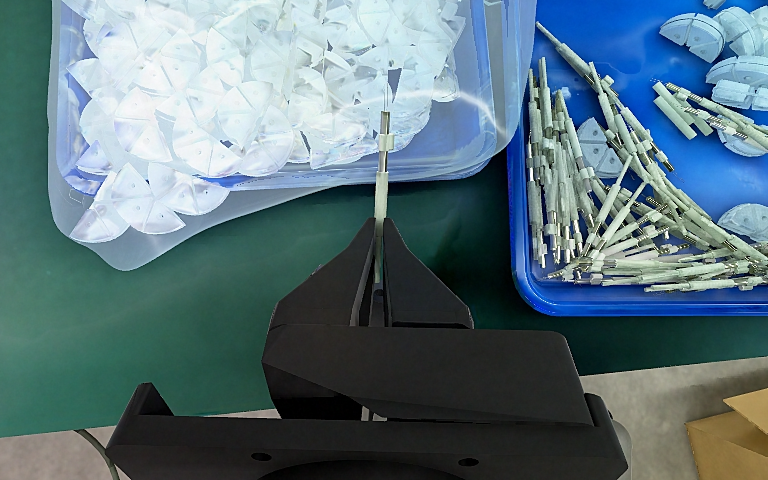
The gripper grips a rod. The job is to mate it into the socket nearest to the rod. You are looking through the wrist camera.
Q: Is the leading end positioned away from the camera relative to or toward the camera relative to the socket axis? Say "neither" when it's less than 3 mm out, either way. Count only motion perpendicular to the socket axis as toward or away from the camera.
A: neither

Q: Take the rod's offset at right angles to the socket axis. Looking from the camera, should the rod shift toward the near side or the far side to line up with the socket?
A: Near side

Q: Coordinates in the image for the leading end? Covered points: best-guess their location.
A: [376, 282]

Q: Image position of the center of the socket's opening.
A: [380, 292]

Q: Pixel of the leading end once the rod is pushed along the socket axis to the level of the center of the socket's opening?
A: [375, 289]

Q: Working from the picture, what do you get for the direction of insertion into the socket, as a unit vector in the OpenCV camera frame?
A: [-0.11, 0.90, 0.43]

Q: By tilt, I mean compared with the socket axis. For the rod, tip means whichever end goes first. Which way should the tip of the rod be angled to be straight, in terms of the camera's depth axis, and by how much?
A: Away from the camera, 5.0°

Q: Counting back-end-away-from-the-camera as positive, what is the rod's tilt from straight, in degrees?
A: 5.0 degrees

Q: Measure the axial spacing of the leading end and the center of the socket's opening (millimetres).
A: 3.7 mm

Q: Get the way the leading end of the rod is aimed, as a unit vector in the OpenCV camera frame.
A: [-0.05, 0.94, 0.35]
